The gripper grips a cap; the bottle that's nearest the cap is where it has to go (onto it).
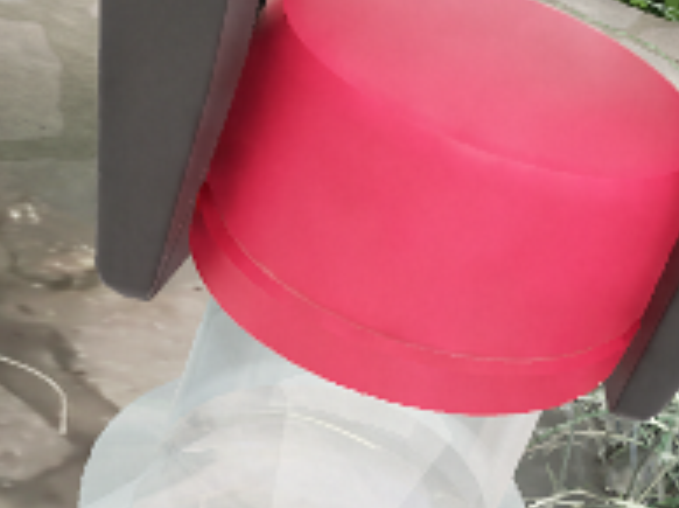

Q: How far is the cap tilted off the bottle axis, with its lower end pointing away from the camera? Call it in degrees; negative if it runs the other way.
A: 2

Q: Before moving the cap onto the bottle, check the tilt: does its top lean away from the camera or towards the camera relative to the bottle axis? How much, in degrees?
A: Towards, 2°

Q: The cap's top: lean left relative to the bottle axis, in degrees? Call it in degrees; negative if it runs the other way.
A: 0

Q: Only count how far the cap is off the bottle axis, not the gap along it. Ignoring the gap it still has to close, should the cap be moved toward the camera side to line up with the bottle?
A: Yes

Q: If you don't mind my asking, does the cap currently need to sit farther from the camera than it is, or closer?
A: closer

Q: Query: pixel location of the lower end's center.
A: (423, 269)

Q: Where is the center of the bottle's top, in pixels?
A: (393, 327)

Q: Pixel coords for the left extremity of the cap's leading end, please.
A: (202, 194)

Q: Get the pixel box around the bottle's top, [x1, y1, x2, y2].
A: [212, 233, 554, 440]

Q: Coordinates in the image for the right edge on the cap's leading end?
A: (626, 339)

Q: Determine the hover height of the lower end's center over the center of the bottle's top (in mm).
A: 4.8 mm

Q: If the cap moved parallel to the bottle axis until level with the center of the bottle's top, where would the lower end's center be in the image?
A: (401, 323)

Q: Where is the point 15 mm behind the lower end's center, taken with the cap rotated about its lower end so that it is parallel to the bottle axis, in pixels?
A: (495, 91)

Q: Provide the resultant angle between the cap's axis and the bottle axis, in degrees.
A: 2°
